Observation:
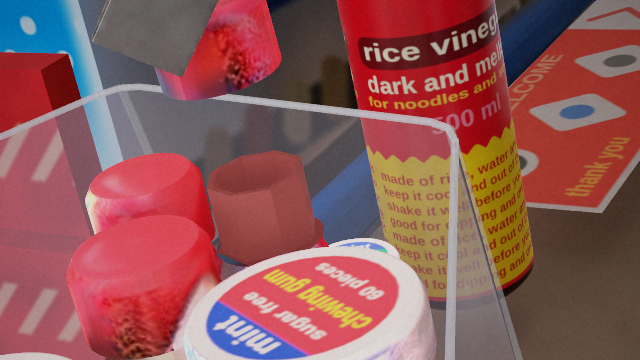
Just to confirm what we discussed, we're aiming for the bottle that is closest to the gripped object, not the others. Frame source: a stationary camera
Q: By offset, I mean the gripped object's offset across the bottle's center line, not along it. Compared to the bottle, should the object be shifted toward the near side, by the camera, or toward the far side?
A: Toward the near side, 7.5 mm.

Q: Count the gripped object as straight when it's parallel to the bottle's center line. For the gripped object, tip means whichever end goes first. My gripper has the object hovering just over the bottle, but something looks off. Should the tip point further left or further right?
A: Further left.

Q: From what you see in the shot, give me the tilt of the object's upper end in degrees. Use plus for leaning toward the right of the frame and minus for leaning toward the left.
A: -3°

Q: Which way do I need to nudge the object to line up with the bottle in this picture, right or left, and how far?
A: Right, 1.9 mm

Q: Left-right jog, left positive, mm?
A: -1.9 mm

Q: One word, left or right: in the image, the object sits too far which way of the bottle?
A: left
